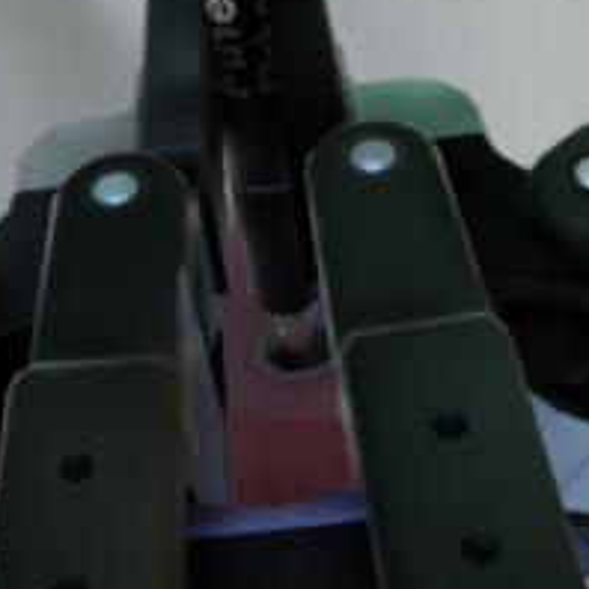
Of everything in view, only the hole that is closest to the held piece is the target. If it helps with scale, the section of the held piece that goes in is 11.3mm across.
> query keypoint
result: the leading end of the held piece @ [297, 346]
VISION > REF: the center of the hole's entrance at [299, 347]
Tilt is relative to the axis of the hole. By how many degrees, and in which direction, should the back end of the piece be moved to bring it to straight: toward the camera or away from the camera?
20.2°, away from the camera

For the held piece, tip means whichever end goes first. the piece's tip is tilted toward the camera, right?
no

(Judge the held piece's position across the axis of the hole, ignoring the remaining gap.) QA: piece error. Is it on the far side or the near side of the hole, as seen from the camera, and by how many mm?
Near side, 6.1 mm

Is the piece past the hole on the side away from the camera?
No
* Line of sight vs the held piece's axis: 29.9°
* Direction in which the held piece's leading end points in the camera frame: [0.06, 0.71, 0.71]
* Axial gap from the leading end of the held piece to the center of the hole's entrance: 5.4 mm
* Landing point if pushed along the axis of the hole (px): [300, 369]
